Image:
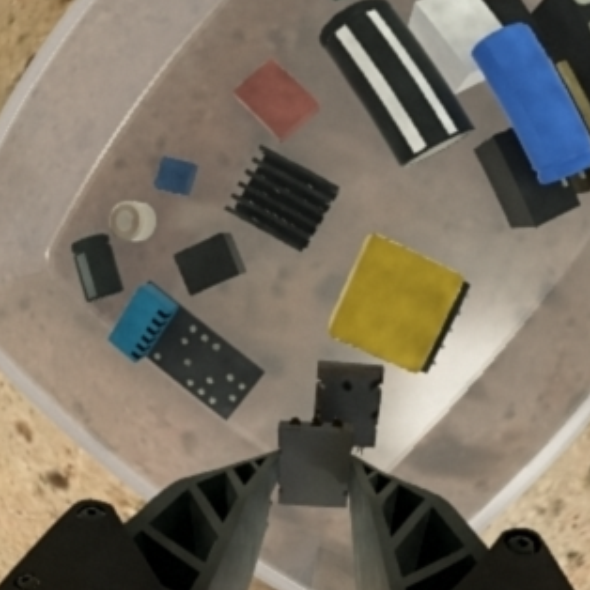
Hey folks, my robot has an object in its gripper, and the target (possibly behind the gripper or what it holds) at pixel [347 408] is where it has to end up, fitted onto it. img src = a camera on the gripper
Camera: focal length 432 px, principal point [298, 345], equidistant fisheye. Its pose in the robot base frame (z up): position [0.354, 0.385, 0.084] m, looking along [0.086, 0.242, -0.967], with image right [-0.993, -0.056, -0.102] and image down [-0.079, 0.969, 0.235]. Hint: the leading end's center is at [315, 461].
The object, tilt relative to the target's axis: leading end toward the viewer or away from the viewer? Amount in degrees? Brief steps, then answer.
If it were straight, the object would be seen about 29° from end-on
It's seen about 34° from end-on
Its back end leans 34 - 29 = 5° away from the viewer, so its leading end points toward the viewer
Answer: toward, 5 degrees

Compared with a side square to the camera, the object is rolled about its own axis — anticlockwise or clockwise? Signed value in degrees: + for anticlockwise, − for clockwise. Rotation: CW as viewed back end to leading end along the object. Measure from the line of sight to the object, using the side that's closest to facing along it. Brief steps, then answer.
Across its leading end, its midline runs from [280, 459] to [349, 462]
Square to the camera, that would run from [280, 457] to [349, 464]
So it's rolled about 2° anticlockwise
Answer: 2

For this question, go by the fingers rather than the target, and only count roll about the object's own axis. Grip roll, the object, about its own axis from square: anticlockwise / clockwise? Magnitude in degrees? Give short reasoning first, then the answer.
Across its leading end, its midline runs from [280, 459] to [349, 462]
Square in the fingers, that would run from [280, 458] to [349, 463]
So it's rolled about 1° anticlockwise
Answer: anticlockwise, 1 degree

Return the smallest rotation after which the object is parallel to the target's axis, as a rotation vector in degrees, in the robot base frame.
[5, 1, 0]

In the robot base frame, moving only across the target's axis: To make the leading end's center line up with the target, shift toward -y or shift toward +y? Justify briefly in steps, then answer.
Move to the right ≈ 8.1 mm, along [-1.00, -0.02, 0.00]
Move away from the viewer ≈ -11.4 mm, along [-0.02, 1.00, 0.00]
y: 8.1 × -0.02 + -11.4 × 1.0 = -11.6 mm
Answer: -y

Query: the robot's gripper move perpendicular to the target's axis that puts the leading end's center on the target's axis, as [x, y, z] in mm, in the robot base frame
[-7.9, -11.6, 0.0]

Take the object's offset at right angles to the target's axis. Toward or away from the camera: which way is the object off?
Away from the camera

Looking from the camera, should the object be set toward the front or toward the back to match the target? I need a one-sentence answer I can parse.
It should be set toward the front.

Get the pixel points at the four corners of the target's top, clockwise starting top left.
[317, 363], [385, 369], [375, 449], [311, 443]

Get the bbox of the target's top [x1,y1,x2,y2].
[311, 363, 385, 449]

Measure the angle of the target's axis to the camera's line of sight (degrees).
22 degrees

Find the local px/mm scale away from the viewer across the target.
3.1

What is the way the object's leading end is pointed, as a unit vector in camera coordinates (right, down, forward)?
[0.09, -0.32, 0.94]

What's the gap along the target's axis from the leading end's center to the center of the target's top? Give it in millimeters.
13.1 mm

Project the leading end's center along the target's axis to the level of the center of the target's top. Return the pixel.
[317, 440]

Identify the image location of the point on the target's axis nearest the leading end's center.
[347, 426]
